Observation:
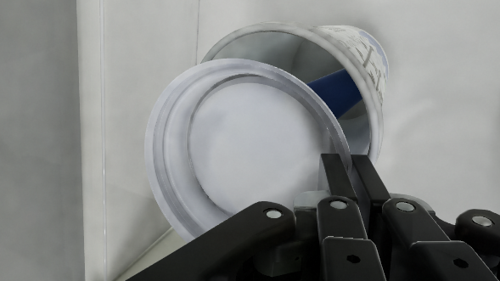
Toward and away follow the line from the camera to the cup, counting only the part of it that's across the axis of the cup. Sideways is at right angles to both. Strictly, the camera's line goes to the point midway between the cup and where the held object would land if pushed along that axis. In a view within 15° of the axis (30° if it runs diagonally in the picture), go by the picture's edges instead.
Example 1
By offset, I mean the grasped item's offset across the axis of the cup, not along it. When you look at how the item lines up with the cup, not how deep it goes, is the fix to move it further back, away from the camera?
No
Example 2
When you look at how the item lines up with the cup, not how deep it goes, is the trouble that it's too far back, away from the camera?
Yes
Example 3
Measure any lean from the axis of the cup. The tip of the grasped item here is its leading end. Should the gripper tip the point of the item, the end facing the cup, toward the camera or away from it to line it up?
Toward the camera
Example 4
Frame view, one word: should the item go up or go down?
up
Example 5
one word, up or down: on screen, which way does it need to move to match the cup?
up
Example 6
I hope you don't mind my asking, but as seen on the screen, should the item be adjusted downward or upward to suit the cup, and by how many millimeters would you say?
Upward, 5.1 mm
